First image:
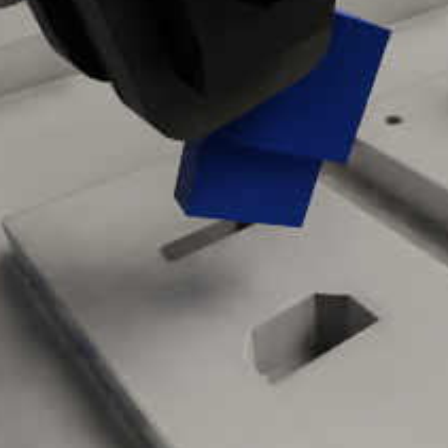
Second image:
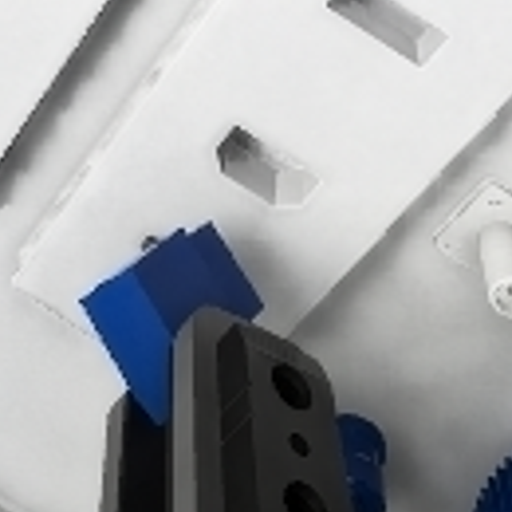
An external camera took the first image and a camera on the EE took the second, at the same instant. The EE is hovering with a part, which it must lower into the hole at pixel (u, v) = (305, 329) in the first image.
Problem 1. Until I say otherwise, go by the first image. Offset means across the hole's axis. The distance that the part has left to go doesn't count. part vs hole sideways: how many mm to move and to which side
7.9 mm, right
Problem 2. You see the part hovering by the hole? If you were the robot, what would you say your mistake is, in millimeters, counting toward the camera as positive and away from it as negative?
-10.3 mm
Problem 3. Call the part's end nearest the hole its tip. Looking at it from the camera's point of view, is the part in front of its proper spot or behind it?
behind
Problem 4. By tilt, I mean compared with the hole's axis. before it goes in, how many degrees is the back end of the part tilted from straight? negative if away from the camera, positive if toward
-13.8°
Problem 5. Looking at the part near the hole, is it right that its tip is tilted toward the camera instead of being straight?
Yes
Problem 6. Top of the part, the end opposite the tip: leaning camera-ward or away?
Away
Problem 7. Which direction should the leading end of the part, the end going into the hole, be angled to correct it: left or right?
right
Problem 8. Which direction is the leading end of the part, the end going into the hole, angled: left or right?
left
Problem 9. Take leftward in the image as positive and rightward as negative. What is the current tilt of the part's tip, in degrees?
19.7°
